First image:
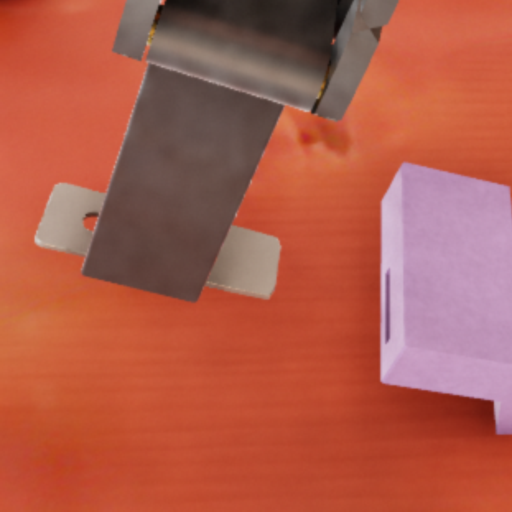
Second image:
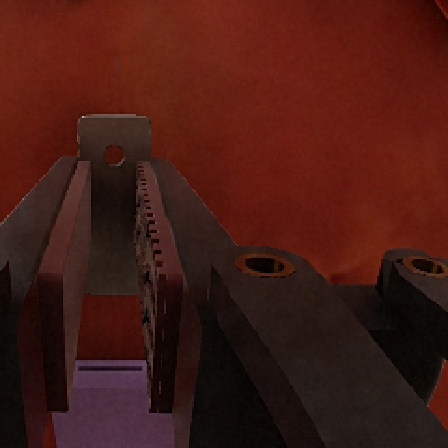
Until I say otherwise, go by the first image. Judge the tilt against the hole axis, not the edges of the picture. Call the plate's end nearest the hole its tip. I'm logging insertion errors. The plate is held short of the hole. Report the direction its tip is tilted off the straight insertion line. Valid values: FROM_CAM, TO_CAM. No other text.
TO_CAM

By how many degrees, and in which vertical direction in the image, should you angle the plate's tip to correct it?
3° up

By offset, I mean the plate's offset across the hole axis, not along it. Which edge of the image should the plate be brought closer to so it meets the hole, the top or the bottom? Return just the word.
bottom
